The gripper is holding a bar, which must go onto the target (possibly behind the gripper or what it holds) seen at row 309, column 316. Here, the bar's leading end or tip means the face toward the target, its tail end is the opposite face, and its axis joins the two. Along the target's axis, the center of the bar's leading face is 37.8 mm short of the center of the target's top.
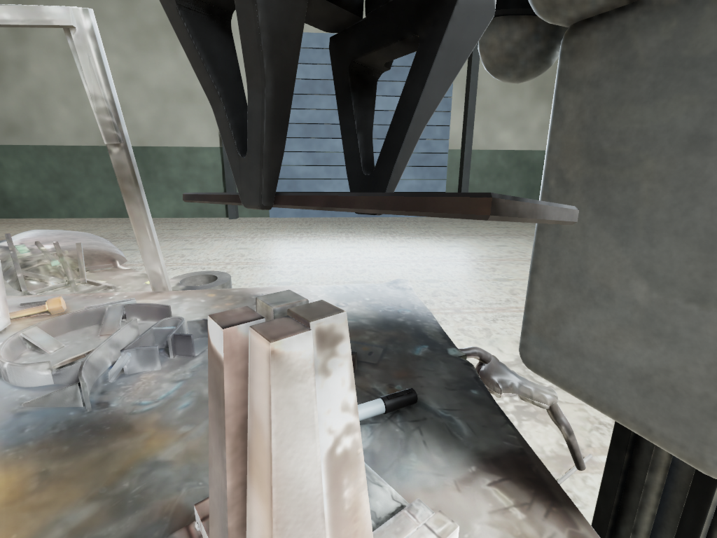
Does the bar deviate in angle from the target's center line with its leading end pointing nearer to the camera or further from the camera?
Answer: nearer

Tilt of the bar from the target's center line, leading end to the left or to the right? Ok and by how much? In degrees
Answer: left, 4°

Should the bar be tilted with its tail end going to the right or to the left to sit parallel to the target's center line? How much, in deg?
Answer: left, 4°

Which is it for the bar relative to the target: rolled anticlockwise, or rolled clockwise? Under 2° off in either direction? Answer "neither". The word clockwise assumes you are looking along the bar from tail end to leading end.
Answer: neither

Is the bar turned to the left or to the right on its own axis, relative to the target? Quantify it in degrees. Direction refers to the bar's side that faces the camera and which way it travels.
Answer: right, 1°

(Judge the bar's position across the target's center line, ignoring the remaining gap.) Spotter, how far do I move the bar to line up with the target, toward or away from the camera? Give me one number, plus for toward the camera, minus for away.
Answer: -2 mm

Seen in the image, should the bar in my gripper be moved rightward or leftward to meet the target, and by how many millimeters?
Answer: Leftward, 1 mm

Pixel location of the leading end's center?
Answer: [317, 209]

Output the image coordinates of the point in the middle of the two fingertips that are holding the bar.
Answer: [319, 212]

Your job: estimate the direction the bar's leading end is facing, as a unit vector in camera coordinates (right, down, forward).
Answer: [-0.06, 0.99, 0.15]

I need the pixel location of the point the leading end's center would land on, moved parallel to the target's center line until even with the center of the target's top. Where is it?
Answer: [319, 311]

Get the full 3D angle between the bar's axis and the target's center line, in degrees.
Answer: 8°
